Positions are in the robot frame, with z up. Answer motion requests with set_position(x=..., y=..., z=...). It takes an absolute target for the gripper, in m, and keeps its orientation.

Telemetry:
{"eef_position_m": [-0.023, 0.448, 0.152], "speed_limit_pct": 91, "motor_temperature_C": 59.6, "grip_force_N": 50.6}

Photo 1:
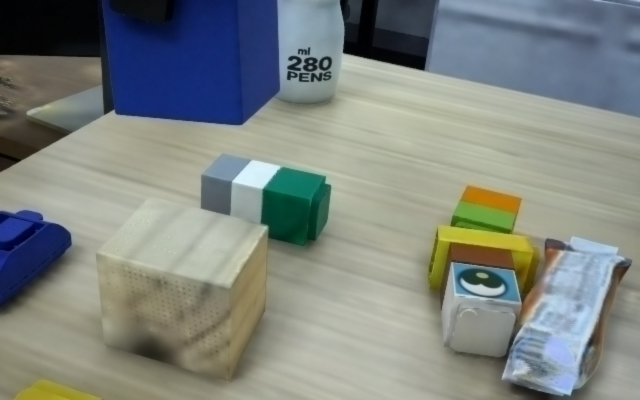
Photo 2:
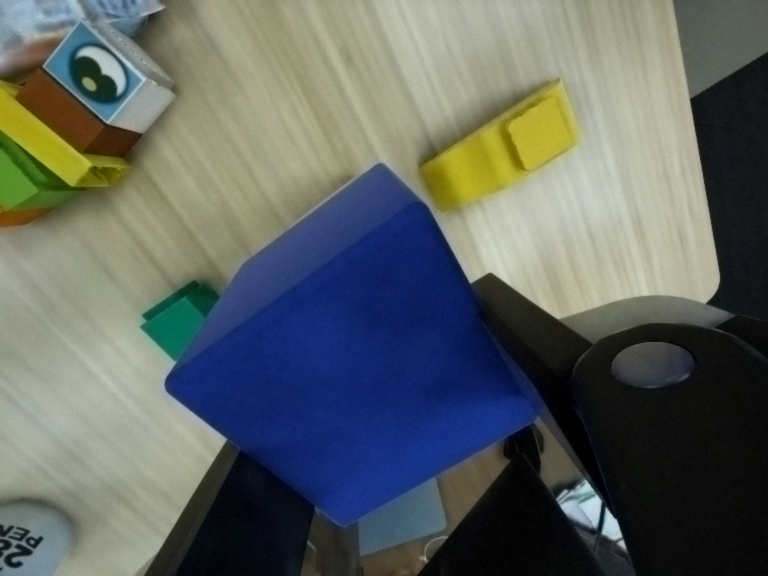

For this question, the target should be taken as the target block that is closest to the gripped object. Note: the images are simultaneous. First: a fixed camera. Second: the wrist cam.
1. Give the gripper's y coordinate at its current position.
0.448
